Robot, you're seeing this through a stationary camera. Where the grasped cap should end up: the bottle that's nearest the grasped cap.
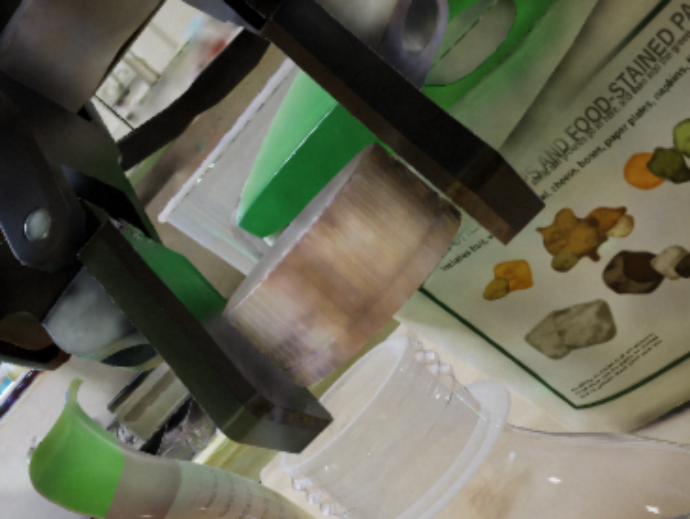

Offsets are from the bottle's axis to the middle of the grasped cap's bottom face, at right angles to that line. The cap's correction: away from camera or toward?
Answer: Away from the camera.
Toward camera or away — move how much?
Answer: 1.8 mm away from the camera.
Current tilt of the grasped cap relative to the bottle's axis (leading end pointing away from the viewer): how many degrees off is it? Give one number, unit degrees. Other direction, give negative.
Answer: 0
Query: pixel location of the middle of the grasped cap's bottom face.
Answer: (376, 301)
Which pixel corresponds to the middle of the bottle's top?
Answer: (341, 402)
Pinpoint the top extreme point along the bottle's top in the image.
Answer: (405, 333)
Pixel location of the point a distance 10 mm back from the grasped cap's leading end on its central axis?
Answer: (320, 252)
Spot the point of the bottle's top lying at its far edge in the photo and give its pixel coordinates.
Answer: (329, 386)
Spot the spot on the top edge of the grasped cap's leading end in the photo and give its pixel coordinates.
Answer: (458, 212)
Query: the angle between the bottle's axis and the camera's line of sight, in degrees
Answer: 77°
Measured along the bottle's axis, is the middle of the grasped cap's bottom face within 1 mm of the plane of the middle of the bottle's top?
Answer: no
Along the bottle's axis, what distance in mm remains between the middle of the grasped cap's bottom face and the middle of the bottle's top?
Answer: 6.2 mm
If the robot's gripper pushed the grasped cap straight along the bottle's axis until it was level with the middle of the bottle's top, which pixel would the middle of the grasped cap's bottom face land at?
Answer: (411, 332)
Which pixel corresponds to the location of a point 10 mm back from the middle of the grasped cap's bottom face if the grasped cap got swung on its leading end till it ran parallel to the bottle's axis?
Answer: (320, 252)
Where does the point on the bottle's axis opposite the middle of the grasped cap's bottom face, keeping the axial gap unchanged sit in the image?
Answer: (307, 373)
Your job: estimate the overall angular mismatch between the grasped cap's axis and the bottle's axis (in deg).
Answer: 0°
